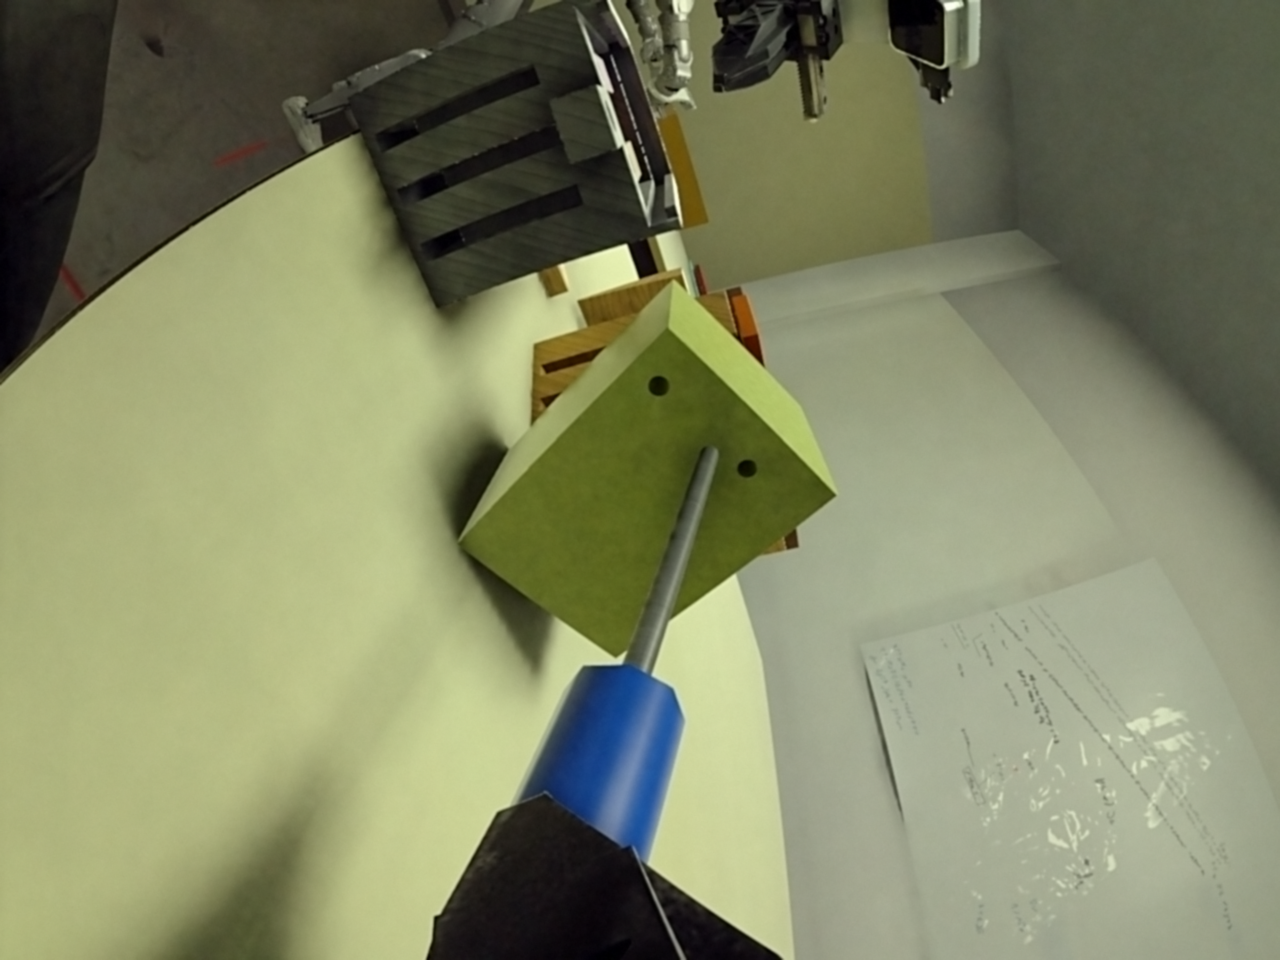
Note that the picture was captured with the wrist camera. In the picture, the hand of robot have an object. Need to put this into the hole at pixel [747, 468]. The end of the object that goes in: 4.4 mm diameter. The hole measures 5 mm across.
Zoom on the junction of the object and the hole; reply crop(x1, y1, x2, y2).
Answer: crop(610, 340, 770, 500)
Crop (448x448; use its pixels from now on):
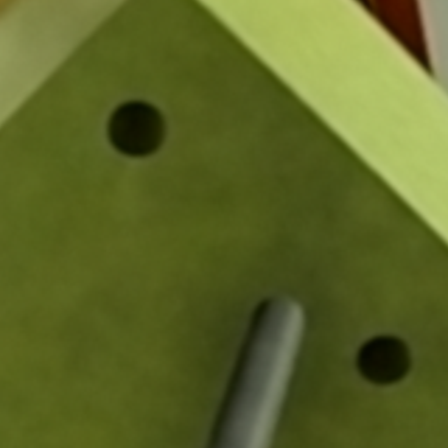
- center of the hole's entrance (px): (384, 360)
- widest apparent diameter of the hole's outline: 57 px
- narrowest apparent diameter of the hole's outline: 50 px
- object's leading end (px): (280, 311)
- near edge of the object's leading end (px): (277, 289)
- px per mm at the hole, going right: 11.4
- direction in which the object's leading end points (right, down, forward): [0.24, -0.46, 0.86]
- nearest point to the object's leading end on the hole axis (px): (387, 375)
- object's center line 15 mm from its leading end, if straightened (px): (287, 400)
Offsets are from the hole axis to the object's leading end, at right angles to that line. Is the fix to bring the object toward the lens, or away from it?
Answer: Away from the lens, 7 mm.
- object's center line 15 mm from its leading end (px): (254, 393)
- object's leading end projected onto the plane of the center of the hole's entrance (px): (279, 297)
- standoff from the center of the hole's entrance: 3 mm
